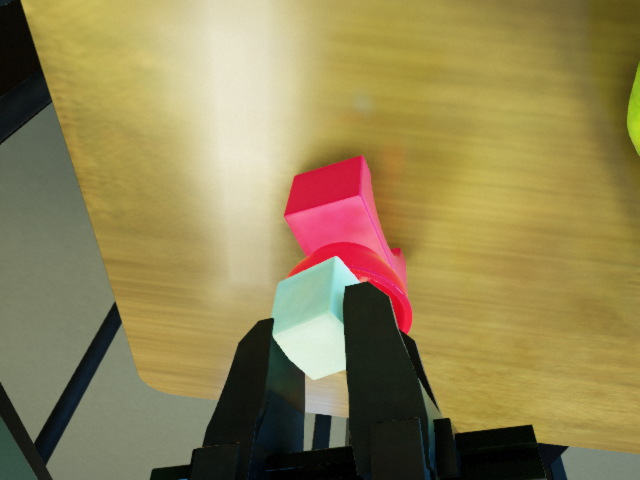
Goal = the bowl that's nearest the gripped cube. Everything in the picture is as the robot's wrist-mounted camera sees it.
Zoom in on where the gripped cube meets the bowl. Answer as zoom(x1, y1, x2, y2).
zoom(150, 130, 430, 410)
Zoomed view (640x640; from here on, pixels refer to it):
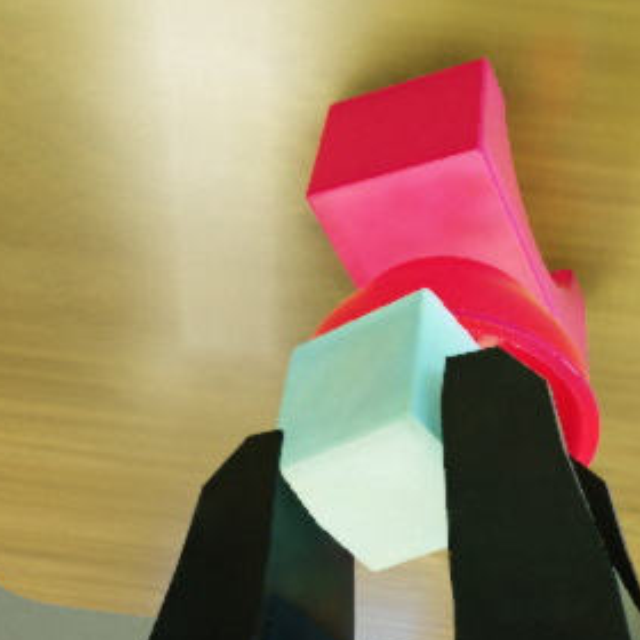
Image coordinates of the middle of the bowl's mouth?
(439, 430)
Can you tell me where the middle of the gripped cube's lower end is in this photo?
(406, 368)
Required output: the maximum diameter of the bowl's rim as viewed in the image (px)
285 px
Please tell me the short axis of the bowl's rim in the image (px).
186 px
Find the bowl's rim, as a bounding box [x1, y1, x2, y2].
[298, 328, 583, 516]
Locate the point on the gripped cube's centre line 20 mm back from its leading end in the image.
(394, 481)
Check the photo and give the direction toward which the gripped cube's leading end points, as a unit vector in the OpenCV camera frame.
[0.09, -0.64, 0.76]
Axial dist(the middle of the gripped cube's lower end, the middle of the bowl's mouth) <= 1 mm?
yes
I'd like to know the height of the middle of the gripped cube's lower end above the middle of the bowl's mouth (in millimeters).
0.8 mm
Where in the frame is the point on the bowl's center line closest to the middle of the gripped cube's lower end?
(438, 434)
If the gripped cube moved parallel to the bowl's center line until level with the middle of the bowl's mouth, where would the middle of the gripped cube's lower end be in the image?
(406, 363)
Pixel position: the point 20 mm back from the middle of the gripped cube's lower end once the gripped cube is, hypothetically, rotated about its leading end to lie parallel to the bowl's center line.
(392, 482)
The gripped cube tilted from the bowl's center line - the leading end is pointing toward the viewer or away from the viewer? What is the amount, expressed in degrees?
away, 1 degree
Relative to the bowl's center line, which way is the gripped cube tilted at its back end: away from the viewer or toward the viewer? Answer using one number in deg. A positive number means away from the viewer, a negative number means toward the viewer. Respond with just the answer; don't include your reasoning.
-1
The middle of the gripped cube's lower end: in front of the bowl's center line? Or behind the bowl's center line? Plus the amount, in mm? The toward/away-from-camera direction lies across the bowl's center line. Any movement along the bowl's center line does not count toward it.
in front, 13.5 mm
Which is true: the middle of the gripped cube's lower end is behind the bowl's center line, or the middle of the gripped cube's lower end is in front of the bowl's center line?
in front
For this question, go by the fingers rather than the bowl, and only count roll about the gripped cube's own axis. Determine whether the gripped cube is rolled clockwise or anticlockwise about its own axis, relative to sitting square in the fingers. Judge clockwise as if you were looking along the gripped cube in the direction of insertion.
anticlockwise
